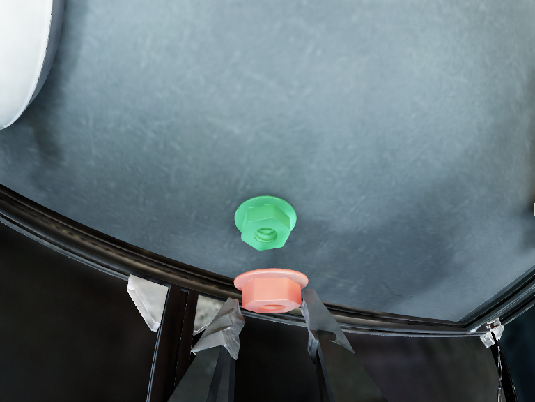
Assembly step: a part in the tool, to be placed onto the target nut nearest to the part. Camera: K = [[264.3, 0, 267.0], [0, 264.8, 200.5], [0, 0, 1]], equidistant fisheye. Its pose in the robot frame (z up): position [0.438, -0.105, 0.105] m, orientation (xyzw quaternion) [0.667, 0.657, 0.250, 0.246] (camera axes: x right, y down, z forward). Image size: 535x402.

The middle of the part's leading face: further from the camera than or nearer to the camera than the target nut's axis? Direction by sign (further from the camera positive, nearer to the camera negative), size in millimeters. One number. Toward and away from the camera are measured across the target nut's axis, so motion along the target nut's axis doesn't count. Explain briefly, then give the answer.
Leading end at (271, 281), target nut at (265, 235)
Gap along the axis ≈ 26.5 mm
Pushed straight on, it lands at (270, 238)
Its miss has a component of 2.6 px further from the camera
Scale that way ≈ 1.25 px/mm
Offset = 2.6 / 1.25 = 2.1 mm
Final answer: 2.1
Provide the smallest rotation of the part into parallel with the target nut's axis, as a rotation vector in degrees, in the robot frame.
[0, -12, 0]
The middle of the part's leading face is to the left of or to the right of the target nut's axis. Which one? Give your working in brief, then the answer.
Leading end at (271, 281), target nut at (265, 235)
Gap along the axis ≈ 26.5 mm
Pushed straight on, it lands at (270, 238)
Its miss has a component of 4.5 px to the right
Scale that way ≈ 1.9 px/mm
Offset = 4.5 / 1.9 = 2.4 mm
Final answer: Right
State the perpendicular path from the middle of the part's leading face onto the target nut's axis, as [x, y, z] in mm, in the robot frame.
[-2.1, -2.4, 0.0]
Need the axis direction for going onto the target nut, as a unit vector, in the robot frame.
[0.00, 0.00, -1.00]
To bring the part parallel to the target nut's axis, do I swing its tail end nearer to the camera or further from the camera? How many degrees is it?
12° nearer
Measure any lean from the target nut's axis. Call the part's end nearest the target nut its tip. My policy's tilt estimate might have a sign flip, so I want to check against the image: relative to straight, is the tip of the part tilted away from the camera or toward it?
The tip is tilted toward the camera.
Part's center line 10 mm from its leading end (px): (271, 301)
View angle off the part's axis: 71°
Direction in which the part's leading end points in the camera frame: [-0.02, -0.80, 0.59]
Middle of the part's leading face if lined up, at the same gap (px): (265, 278)
